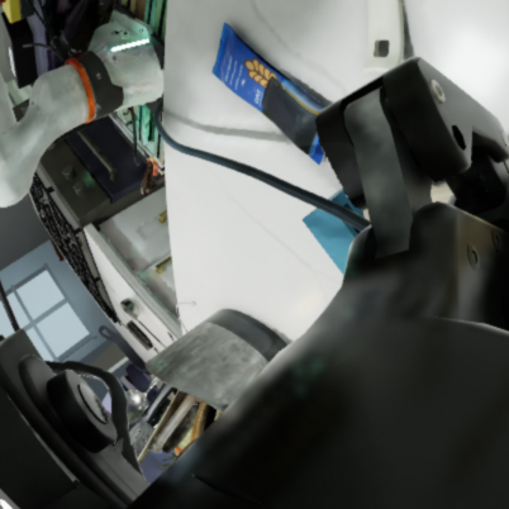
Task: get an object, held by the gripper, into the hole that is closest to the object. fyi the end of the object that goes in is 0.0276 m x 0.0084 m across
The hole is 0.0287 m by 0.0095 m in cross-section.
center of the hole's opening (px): [355, 222]
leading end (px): [369, 216]
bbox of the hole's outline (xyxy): [339, 202, 371, 242]
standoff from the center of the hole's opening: 15 mm
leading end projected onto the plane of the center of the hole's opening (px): [355, 223]
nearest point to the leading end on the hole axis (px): [369, 215]
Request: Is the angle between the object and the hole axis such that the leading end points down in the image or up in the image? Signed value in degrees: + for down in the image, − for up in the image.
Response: -13
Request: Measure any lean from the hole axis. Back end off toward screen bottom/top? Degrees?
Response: Toward screen bottom, 13°
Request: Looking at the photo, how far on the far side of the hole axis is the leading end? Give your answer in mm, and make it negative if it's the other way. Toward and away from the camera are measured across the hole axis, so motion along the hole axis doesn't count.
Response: 0
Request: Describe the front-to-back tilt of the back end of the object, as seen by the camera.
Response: Leaning toward the camera
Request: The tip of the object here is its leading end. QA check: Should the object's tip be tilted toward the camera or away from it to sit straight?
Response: The tip should be tilted 12° toward the camera.
